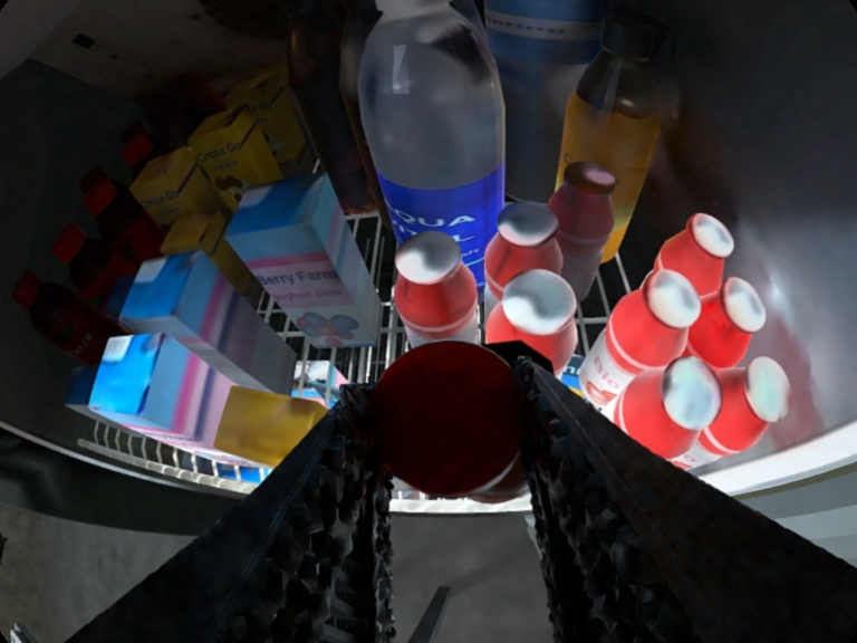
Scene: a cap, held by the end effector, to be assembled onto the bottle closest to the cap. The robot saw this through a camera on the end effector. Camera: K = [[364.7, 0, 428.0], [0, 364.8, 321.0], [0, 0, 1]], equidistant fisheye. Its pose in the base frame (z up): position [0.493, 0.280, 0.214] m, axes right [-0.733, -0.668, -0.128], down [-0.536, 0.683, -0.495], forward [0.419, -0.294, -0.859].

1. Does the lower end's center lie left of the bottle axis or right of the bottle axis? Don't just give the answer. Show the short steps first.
Lower end at (452, 428), bottle at (507, 384)
Gap along the axis ≈ 3.7 mm
Pushed straight on, it lands at (453, 431)
Its miss has a component of 53.4 px left
Scale that way ≈ 4.34 px/mm
Offset = 53.4 / 4.34 = 12.3 mm
=> Left
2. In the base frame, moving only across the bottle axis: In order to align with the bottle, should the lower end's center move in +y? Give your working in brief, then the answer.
Move right ≈ 12.3 mm, along [-0.78, -0.62, 0.00]
Move away from the camera ≈ 11.6 mm, along [0.62, -0.78, 0.00]
y: 12.3 × -0.62 + 11.6 × -0.78 = -16.7 mm
=> No
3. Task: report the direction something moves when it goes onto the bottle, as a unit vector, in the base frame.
[0.00, 0.00, -1.00]
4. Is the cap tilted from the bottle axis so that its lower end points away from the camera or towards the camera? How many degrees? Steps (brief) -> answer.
If it were straight, the cap would be seen about 14° from end-on
It's seen about 11° from end-on
Its upper end leans 14 - 11 = 3° towards the camera, so its lower end points away from the camera
=> Away, 3°
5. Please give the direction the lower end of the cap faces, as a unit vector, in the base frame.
[0.04, -0.04, -1.00]
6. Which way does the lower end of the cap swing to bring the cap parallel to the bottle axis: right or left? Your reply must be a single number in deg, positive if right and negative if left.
0
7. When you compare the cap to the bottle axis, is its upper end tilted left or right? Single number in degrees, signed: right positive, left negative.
0
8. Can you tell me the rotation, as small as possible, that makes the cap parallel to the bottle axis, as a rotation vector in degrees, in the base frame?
[2, 2, 0]
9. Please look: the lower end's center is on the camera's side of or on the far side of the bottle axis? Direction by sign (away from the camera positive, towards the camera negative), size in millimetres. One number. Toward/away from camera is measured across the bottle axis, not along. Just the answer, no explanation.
-11.6
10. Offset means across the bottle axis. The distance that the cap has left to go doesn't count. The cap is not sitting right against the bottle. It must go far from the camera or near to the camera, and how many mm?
Far from the camera, by 11.6 mm.
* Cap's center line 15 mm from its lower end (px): (446, 413)
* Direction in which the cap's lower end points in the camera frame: [0.13, 0.45, 0.89]
